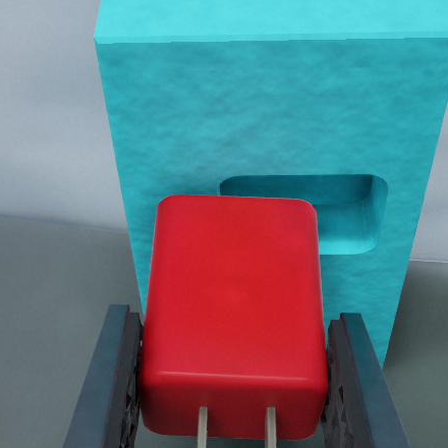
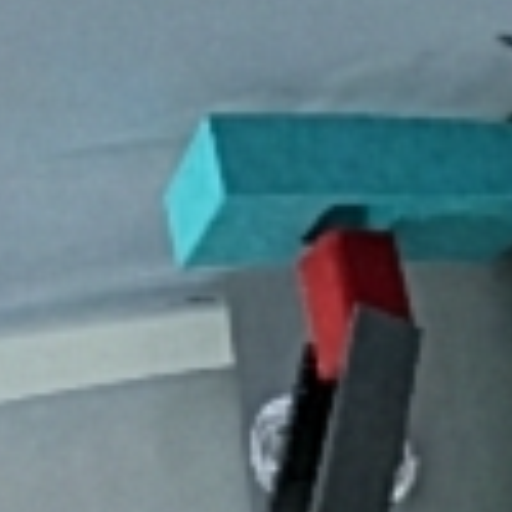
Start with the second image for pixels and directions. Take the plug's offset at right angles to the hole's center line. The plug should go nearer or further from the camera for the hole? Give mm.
Nearer, 14.7 mm.
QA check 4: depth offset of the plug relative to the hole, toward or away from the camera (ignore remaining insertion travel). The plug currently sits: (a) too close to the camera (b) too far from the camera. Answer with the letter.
b
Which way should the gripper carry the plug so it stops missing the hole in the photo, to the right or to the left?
It should carry it to the right.
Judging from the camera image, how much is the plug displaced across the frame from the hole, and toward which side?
4.1 mm toward the left
